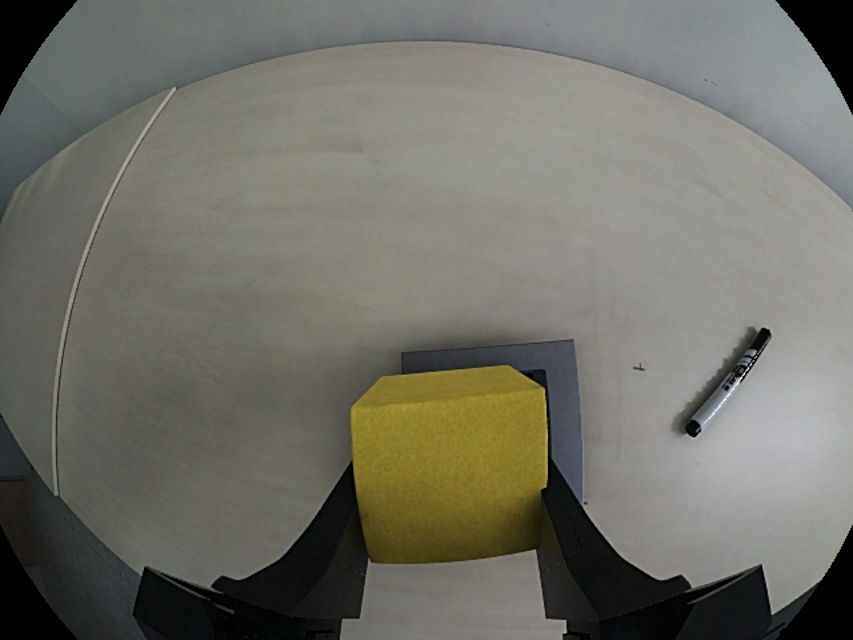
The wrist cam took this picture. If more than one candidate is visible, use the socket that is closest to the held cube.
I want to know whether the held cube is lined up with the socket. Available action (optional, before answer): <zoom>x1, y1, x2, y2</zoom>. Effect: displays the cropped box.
<zoom>280, 200, 620, 540</zoom>
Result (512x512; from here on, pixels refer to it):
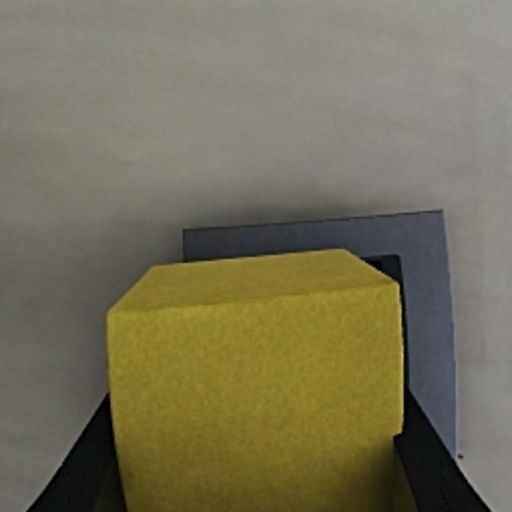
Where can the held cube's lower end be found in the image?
[255, 350]
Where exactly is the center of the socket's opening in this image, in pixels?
[321, 349]
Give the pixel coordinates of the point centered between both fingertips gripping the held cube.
[252, 368]
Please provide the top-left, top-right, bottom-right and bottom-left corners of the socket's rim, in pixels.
[225, 267], [401, 253], [410, 422], [234, 440]
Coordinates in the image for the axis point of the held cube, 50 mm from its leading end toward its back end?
[260, 422]
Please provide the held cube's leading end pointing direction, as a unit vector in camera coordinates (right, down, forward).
[0.04, 0.01, 1.00]
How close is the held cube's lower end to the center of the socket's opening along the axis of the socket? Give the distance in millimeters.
Unclear from nearly end-on: probably 7 to 26 mm. A look from the side would help.
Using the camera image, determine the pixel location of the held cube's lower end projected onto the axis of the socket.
[330, 356]
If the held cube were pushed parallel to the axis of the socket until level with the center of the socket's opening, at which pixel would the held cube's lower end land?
[255, 343]
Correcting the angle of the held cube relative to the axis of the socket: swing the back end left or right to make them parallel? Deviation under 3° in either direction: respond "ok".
ok
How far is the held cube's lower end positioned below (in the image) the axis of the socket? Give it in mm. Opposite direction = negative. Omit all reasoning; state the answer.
-2.8
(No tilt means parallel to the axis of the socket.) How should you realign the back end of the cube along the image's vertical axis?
Tilt it up
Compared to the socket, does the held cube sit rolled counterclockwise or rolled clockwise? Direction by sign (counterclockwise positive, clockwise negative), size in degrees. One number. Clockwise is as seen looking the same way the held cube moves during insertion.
2
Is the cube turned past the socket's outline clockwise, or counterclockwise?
counterclockwise
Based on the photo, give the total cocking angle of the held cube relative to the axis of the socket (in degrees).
13°
